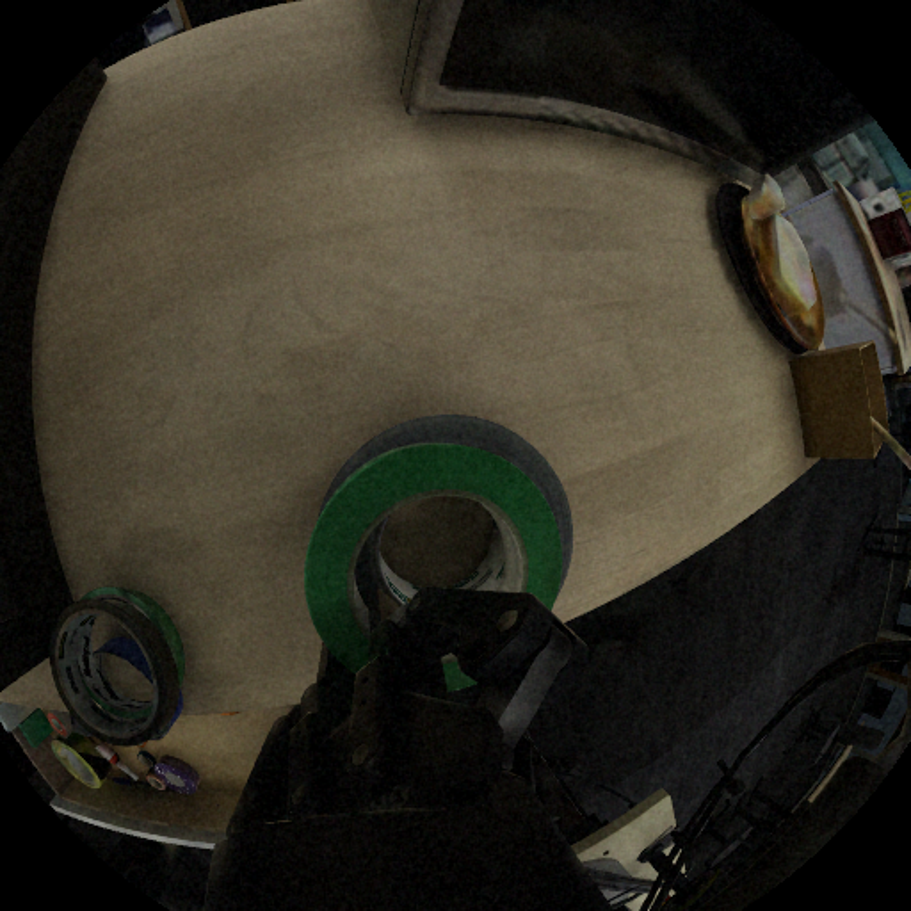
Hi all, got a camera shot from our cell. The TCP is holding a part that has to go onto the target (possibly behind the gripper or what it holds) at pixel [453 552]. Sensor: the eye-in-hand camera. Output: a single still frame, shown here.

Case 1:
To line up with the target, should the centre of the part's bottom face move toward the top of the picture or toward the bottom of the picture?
up
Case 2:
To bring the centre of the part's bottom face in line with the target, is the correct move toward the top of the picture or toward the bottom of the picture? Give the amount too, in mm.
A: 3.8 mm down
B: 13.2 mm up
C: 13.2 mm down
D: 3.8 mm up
D
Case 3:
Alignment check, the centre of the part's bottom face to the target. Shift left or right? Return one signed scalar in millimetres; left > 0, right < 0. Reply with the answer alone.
-12.1
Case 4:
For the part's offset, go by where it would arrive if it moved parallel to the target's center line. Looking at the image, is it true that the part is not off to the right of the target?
Yes
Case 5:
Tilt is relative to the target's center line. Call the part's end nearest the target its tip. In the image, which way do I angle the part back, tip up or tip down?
Tip down
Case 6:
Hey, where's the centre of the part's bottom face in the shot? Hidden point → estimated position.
(432, 565)
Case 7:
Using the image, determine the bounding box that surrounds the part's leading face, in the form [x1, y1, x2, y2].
[311, 443, 540, 666]
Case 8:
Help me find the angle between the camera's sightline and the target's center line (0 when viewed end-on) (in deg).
19
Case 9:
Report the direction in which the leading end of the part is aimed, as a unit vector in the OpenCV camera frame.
[-0.25, -0.04, 0.97]
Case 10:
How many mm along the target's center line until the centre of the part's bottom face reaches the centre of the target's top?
Unclear at this size: about 4 to 24 mm. A closer look would settle it.
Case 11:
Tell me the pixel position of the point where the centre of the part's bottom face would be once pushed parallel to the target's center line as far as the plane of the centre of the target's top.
(429, 560)
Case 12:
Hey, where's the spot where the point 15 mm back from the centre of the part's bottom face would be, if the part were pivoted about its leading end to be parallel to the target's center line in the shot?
(437, 574)
